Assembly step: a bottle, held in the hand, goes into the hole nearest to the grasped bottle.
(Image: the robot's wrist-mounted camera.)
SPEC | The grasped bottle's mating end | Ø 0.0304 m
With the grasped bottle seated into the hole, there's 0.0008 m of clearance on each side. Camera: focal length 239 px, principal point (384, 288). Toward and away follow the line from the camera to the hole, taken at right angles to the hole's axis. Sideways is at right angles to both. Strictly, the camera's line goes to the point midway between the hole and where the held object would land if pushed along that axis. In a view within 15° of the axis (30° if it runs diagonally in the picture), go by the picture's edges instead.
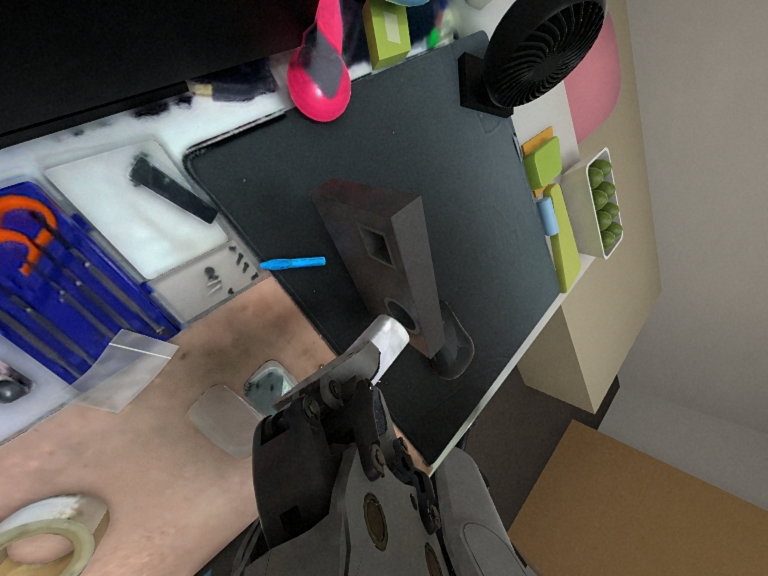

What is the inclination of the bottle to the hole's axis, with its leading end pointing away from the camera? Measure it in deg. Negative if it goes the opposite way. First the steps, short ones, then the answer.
If it were straight, the bottle would be seen about 74° from end-on
It's seen about 67° from end-on
Its back end leans 74 - 67 = 7° nearer to the camera, so its leading end points further from the camera
So: 7
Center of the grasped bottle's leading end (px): (394, 326)
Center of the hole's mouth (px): (401, 315)
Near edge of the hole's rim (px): (405, 311)
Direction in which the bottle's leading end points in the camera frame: [0.63, -0.62, 0.47]
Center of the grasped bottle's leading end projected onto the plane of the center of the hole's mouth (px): (404, 317)
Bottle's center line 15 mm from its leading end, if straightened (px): (381, 339)
